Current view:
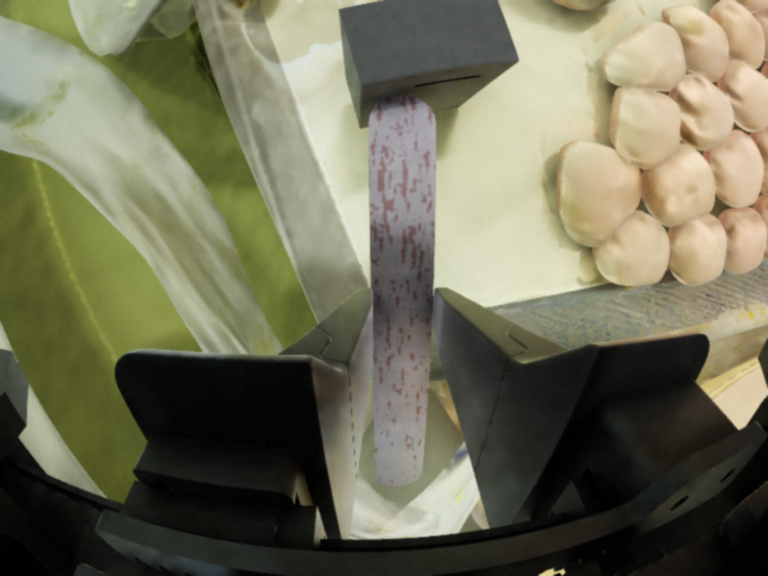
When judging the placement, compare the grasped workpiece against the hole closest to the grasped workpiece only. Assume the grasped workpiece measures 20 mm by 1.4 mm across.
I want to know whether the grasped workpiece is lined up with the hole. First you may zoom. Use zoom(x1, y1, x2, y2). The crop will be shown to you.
zoom(240, 0, 580, 340)
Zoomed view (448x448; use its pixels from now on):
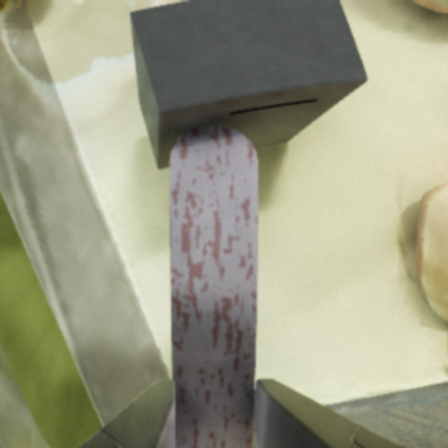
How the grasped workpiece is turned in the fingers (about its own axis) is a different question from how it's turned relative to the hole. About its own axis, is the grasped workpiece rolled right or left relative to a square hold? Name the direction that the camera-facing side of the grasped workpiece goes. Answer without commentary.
Right
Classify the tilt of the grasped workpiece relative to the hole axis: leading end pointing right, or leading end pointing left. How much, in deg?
Right, 14°
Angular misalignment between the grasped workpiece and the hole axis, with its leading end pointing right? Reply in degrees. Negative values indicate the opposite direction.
+14
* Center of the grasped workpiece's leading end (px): (214, 126)
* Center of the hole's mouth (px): (274, 106)
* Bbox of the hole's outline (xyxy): [229, 98, 318, 115]
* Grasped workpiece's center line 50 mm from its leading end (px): (214, 342)
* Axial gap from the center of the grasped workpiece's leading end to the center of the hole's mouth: 1.2 mm
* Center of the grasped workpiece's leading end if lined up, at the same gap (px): (276, 110)
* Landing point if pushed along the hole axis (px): (212, 121)
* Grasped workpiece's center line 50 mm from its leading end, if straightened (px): (268, 335)
